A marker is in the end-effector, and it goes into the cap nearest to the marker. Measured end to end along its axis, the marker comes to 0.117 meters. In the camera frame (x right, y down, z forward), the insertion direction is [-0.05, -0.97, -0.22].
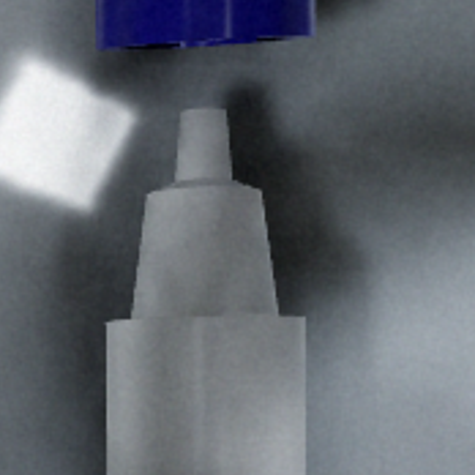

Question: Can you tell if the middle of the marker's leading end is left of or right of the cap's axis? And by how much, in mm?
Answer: left, 0.2 mm
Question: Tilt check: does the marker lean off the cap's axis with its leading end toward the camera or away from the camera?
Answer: away
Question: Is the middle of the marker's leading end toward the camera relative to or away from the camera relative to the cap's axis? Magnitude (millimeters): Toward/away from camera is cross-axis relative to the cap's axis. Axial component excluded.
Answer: Can't tell exactly from this view: somewhere between 4.0 mm toward and 27.0 mm away. A closer look or another angle would help.
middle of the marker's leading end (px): [203, 111]
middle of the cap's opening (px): [204, 43]
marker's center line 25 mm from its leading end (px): [203, 394]
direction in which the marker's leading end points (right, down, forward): [-0.01, -1.00, -0.06]
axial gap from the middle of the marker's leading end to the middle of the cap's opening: 5.7 mm
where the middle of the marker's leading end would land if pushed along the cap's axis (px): [202, 45]
